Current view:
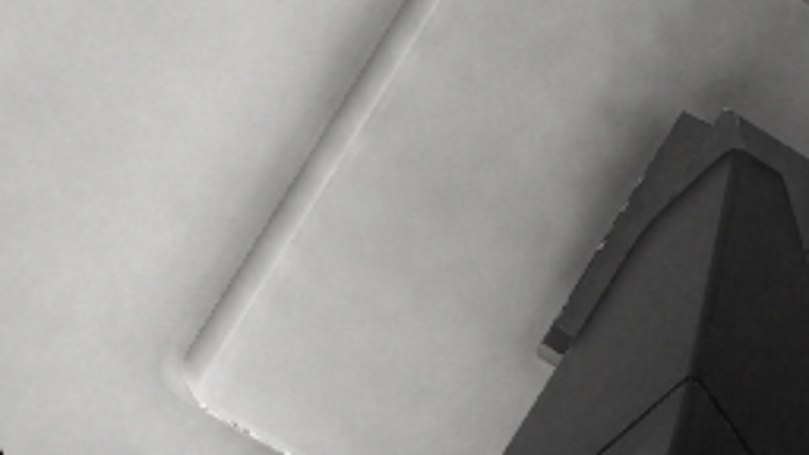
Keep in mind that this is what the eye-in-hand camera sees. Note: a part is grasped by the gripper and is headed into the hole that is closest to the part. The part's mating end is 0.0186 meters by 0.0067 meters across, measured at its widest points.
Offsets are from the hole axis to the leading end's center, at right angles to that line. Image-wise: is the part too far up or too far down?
Too far up

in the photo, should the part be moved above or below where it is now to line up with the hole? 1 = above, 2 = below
2
